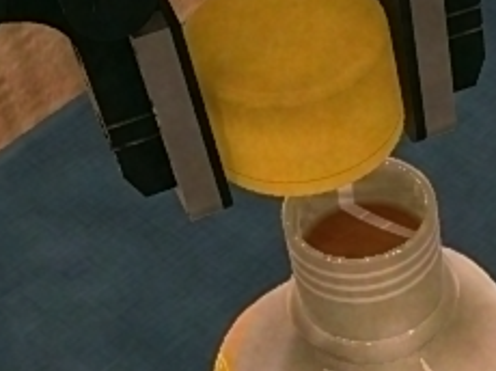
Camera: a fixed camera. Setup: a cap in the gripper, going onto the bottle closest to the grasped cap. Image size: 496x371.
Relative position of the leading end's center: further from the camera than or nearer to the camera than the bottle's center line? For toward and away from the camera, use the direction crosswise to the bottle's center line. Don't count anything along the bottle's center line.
nearer

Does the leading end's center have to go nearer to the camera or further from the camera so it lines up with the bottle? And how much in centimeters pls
further, 0.58 cm

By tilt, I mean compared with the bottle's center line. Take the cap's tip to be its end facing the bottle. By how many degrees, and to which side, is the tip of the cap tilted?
2° to the right

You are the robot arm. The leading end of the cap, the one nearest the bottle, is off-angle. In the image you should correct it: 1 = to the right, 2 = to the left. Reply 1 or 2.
2

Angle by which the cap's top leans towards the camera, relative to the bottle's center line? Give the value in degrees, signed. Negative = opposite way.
-1
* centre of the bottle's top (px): (359, 207)
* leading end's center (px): (303, 125)
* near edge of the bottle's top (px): (369, 264)
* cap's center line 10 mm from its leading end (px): (292, 75)
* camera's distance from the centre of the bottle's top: 29.6 cm
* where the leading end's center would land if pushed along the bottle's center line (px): (324, 238)
